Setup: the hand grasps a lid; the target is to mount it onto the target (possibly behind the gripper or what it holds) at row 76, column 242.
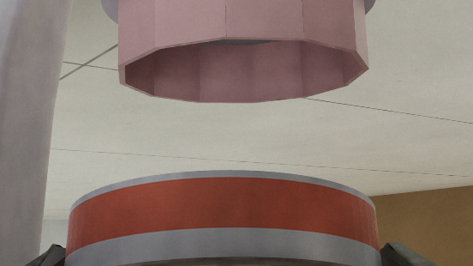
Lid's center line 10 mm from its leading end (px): (224, 264)
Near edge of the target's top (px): (243, 36)
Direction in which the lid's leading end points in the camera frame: [-0.02, -0.91, 0.42]
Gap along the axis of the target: 35 mm

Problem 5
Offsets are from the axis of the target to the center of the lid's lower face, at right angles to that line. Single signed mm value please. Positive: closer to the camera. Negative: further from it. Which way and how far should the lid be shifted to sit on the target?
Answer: -5

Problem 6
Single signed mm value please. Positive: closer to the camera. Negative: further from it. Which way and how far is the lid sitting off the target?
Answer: 5

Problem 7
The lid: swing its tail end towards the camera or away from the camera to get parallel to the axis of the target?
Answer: Away
